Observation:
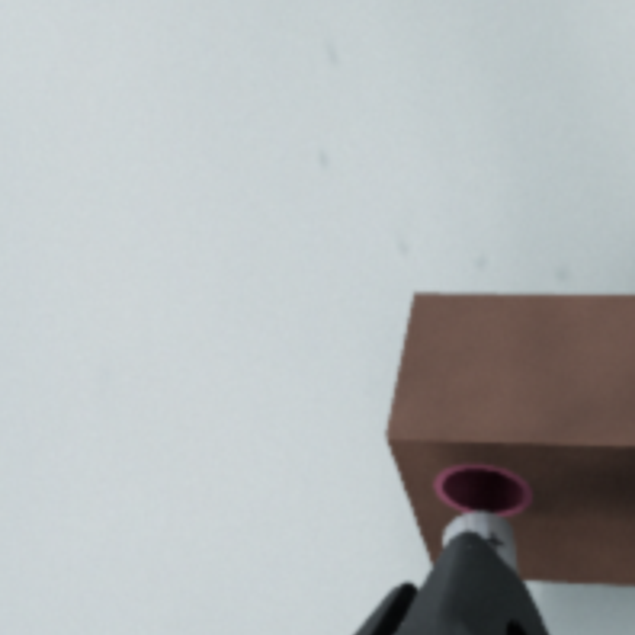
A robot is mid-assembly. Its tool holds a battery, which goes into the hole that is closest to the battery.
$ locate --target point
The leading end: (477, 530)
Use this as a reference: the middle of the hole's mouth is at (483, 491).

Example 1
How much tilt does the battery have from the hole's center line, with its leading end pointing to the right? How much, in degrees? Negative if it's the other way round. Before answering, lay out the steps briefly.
Leading end at (477, 530)
10 mm back along its center line: (482, 581)
If it were straight, that would be at (468, 589)
The difference has a component of 12.6 px to the right
At about 6.97 px/mm, that's 12.6 / 6.97 = 1.8 mm
Its back end leans asin(1.8 / 10) = 10° that way, so its leading end points to the left
=> -10
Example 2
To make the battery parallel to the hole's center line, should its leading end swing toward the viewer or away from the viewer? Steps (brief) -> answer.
If it were straight, the battery would be seen about 61° from end-on
It's seen about 48° from end-on
Its back end leans 61 - 48 = 13° toward the viewer, so its leading end points away from the viewer
=> Toward
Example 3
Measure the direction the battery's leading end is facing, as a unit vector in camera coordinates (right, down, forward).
[-0.07, -0.73, 0.68]
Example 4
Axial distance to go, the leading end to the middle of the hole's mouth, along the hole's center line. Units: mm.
6.9 mm
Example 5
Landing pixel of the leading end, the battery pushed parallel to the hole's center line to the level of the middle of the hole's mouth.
(484, 490)
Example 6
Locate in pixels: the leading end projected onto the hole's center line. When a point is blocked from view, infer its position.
(477, 530)
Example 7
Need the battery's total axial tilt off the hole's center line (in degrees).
17
